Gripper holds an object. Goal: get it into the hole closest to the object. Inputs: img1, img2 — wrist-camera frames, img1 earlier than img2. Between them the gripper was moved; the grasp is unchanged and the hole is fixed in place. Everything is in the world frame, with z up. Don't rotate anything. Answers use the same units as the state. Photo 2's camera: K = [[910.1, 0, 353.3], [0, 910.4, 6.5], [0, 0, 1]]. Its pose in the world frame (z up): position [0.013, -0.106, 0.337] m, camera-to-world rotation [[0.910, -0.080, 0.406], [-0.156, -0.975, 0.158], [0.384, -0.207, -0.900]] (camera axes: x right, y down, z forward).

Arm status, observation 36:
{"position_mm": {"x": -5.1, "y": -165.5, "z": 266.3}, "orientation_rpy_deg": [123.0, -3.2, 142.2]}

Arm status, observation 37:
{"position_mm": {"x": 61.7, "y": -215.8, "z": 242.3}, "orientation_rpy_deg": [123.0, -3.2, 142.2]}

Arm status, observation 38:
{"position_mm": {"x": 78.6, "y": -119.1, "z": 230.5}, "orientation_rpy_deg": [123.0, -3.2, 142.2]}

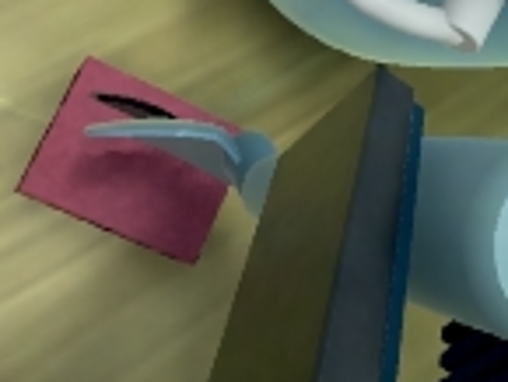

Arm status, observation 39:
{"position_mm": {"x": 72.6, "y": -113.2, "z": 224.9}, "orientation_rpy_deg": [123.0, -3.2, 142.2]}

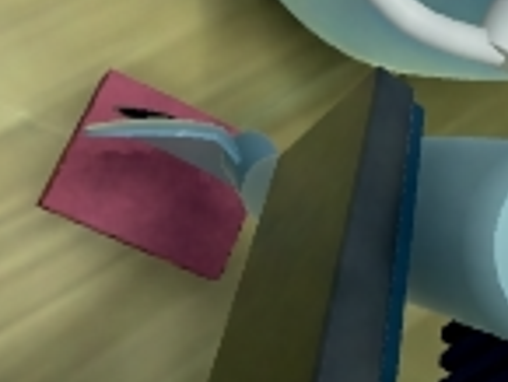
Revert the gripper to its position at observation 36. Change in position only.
{"x": -77.7, "y": -52.3, "z": 41.4}

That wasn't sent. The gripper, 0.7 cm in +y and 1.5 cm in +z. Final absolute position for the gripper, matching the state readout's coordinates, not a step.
{"x": 72.6, "y": -106.2, "z": 239.9}
